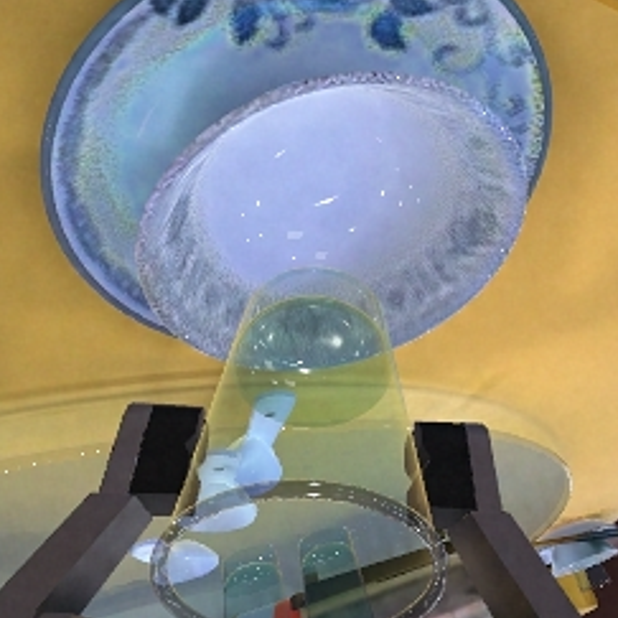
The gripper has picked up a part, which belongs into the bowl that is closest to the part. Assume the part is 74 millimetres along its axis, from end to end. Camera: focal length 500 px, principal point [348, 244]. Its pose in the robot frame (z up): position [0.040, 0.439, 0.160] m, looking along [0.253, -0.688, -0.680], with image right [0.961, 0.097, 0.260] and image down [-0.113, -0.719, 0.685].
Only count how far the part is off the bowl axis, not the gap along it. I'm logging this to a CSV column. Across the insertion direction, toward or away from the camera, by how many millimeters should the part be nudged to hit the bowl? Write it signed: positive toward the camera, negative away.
14
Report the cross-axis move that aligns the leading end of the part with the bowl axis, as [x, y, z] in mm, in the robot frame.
[10.6, 17.0, 0.0]
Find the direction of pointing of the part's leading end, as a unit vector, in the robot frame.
[0.25, -0.25, -0.93]
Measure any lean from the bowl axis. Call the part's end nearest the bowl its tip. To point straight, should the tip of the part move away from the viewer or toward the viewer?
toward
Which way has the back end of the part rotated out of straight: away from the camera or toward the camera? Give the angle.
Toward the camera, 18°
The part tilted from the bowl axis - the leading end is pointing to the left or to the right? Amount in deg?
Right, 10 degrees
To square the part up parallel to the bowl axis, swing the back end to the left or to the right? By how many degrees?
Right, 10 degrees
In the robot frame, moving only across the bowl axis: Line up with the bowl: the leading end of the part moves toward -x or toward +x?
+x
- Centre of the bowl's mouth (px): [348, 259]
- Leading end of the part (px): [315, 320]
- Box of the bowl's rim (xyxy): [147, 84, 520, 368]
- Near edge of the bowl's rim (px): [305, 93]
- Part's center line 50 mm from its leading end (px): [307, 466]
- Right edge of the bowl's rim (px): [523, 204]
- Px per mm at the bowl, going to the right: 3.4
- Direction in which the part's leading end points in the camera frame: [-0.02, -0.49, 0.87]
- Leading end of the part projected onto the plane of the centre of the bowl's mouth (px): [310, 302]
